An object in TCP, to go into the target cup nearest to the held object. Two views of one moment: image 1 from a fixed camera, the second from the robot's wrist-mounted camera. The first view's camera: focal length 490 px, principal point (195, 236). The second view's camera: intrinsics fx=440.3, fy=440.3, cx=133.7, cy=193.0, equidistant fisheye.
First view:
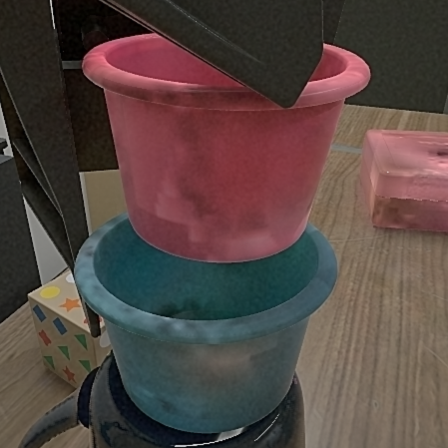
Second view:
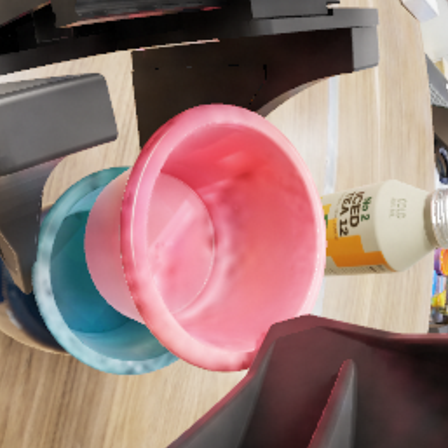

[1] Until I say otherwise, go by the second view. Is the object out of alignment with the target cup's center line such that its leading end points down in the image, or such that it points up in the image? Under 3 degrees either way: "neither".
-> neither
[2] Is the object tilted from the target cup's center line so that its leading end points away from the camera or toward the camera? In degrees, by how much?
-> Toward, 2 degrees
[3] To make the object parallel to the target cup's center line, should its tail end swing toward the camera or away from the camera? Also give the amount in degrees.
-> Toward, 2 degrees
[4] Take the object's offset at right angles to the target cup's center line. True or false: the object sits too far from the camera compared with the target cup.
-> True
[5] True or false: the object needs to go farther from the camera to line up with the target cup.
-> False
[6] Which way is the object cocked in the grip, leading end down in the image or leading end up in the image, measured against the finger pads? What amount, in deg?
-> Up, 1 degree
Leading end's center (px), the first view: (217, 214)
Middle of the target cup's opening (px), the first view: (204, 249)
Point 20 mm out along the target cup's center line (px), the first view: (204, 187)
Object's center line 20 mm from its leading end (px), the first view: (220, 152)
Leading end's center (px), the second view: (154, 244)
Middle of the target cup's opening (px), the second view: (139, 270)
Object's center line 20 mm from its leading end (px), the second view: (188, 241)
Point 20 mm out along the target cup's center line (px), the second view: (168, 269)
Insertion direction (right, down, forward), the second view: [-0.44, 0.17, 0.88]
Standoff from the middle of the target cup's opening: 7 mm
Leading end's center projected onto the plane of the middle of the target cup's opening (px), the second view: (144, 245)
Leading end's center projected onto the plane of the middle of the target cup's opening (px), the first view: (216, 235)
